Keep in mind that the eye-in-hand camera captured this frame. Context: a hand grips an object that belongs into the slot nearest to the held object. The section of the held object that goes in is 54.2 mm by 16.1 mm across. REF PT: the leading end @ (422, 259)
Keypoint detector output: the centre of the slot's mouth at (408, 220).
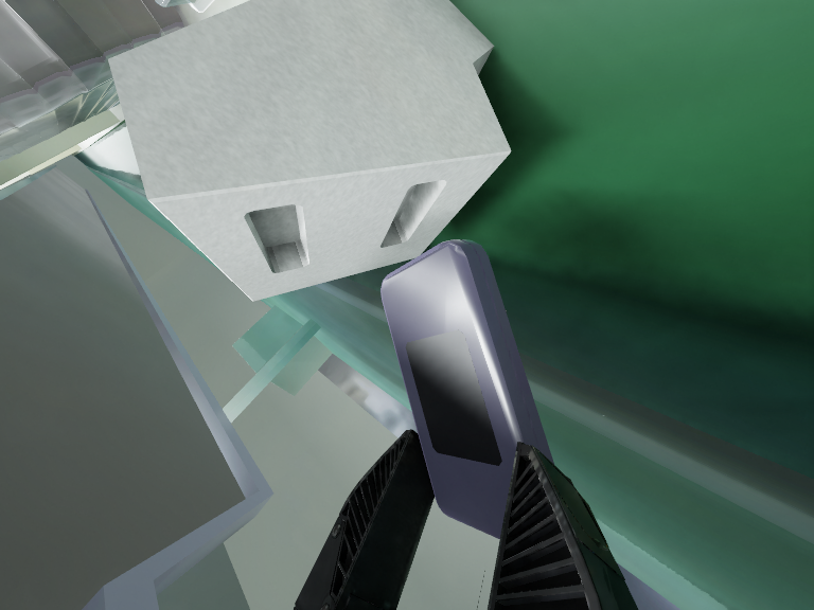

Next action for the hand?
Swing the object's rear end 5 degrees to the right, pivoting on its leading end. Twist it 21 degrees anticlockwise, as seen from its rear end. Move the object 0.0038 m further from the camera. Then push it straight in.
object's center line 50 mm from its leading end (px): (455, 373)
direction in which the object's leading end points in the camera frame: [-0.27, -0.96, 0.11]
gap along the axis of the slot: 0.0200 m
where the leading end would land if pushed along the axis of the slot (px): (406, 217)
